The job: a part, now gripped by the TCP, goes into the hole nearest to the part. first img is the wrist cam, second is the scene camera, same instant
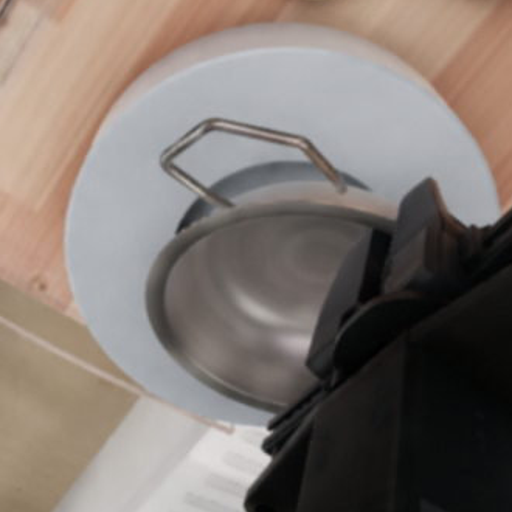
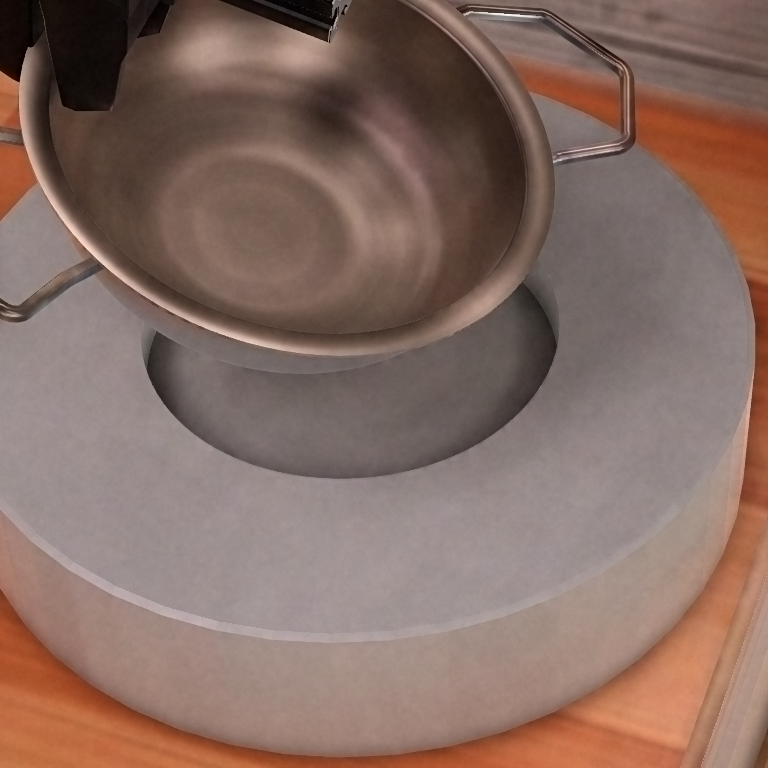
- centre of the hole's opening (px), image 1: (287, 267)
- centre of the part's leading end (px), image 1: (322, 255)
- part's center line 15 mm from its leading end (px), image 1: (318, 292)
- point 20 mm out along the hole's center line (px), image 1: (292, 301)
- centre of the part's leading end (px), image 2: (255, 235)
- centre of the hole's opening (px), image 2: (349, 321)
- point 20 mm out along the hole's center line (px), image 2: (344, 242)
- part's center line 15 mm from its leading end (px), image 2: (274, 183)
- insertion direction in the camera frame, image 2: [0.03, 0.69, 0.72]
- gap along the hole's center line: 17.1 mm
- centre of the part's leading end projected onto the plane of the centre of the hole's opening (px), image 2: (262, 302)
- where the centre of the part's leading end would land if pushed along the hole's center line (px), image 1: (316, 228)
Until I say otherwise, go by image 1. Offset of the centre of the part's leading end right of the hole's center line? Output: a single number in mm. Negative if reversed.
+11.7
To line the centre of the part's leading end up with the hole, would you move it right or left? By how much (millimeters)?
11.7 mm left
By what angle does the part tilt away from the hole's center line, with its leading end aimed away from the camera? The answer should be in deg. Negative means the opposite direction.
-13
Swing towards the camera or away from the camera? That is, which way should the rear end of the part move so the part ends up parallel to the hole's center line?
towards
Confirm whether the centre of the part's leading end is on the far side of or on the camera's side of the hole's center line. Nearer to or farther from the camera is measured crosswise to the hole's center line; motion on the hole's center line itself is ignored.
camera's side
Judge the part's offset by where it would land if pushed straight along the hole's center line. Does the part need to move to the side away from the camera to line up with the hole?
Yes
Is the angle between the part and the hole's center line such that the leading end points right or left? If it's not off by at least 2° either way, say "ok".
right
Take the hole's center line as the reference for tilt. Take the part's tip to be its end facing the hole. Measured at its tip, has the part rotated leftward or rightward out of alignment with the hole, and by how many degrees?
Rightward, 14°
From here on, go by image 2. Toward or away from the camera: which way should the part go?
Toward the camera
